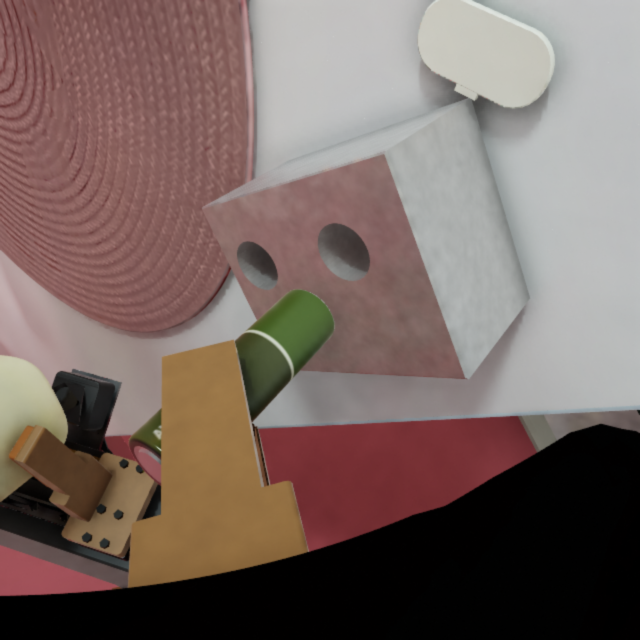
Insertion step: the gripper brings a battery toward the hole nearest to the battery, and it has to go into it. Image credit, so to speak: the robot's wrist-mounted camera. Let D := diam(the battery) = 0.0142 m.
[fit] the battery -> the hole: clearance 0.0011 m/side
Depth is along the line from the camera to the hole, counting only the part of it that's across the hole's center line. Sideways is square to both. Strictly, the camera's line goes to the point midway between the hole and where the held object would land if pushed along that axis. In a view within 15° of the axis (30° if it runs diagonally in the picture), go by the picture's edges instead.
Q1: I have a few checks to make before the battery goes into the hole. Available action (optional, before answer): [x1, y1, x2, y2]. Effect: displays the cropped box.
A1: [200, 160, 450, 410]
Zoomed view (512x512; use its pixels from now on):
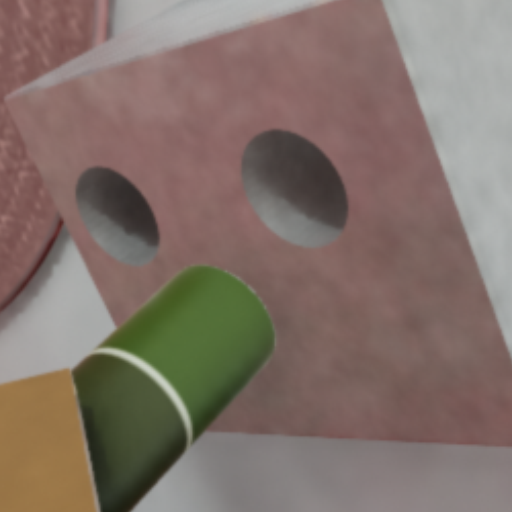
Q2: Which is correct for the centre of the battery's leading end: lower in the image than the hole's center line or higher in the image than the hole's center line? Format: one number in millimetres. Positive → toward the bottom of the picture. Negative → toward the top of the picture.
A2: 6.4
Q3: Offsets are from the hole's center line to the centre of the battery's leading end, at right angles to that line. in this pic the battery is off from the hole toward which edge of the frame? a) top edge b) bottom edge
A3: b
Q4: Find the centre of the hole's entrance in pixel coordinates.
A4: [293, 190]
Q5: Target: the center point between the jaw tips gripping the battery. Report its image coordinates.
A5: [31, 496]
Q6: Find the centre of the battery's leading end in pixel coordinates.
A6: [232, 308]
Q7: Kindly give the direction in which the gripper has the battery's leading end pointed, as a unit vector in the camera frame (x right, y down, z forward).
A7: [0.55, -0.57, 0.61]
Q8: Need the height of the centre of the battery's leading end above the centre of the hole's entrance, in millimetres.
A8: 20.8 mm
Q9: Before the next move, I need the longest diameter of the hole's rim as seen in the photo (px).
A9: 131 px
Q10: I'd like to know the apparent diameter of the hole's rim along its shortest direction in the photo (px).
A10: 90 px
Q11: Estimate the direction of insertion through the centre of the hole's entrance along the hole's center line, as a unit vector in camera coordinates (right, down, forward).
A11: [0.60, -0.52, 0.61]
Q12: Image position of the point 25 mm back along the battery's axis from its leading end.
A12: [92, 448]
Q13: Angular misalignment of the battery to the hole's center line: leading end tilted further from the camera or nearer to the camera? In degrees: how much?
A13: 0°
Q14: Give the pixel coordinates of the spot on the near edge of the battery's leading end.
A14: [262, 285]
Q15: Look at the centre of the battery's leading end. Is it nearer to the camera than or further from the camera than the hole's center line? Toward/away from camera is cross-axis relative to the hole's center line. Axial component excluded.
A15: Nearer
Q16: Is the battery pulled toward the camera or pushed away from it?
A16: pulled
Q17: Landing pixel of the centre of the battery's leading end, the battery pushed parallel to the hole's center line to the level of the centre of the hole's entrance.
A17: [334, 222]
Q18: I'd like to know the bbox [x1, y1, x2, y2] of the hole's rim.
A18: [241, 129, 348, 247]
